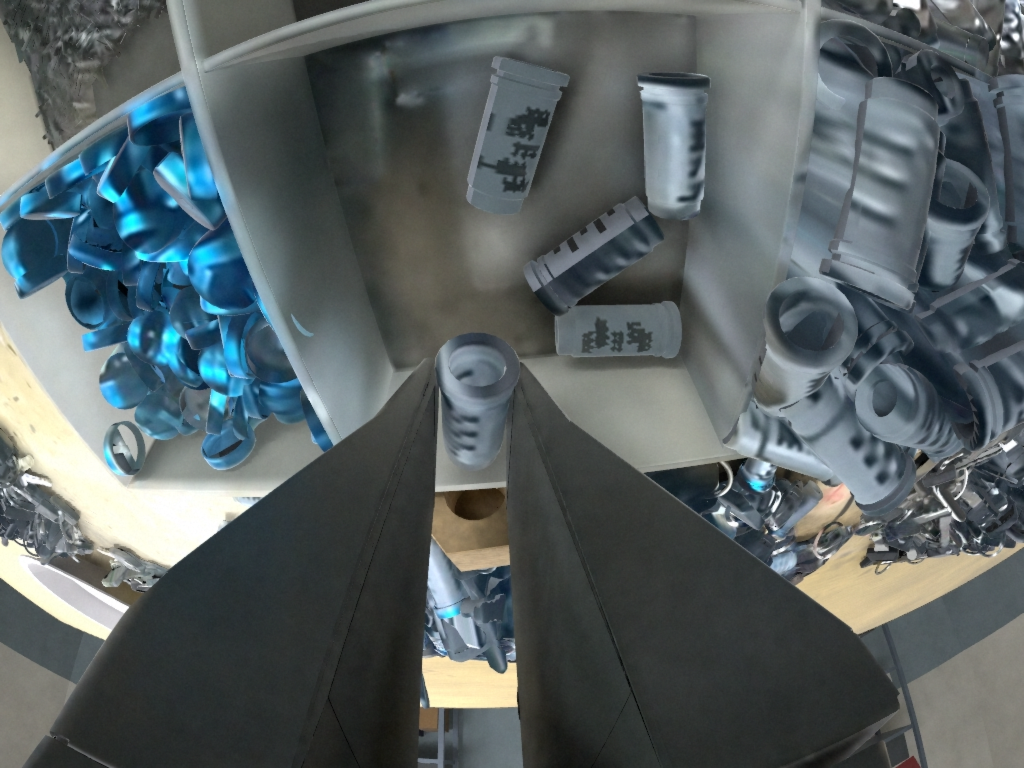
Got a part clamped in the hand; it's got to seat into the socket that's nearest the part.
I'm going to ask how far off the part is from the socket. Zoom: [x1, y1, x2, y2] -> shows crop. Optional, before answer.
[350, 320, 610, 580]
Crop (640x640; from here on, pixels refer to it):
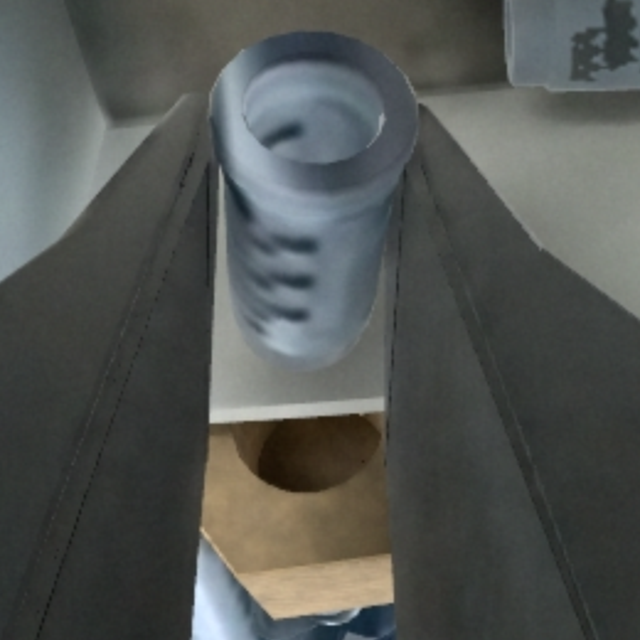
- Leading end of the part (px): (300,316)
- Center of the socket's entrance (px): (307,418)
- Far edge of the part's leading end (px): (284,263)
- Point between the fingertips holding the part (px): (305,255)
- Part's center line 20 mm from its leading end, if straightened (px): (272,207)
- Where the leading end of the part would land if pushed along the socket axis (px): (312,362)

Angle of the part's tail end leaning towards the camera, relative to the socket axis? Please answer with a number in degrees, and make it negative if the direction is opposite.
-2

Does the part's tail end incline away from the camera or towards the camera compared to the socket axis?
Away

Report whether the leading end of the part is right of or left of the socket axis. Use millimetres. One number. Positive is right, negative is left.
2.1

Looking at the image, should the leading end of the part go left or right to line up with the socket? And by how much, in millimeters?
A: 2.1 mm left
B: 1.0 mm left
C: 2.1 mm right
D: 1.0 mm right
A

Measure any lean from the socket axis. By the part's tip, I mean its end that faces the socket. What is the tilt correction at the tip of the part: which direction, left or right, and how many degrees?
Right, 9°

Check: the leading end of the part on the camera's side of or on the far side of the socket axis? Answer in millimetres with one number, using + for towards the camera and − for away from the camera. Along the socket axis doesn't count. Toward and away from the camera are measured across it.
-5.5

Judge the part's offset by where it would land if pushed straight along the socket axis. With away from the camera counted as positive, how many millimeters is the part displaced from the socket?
5.5 mm
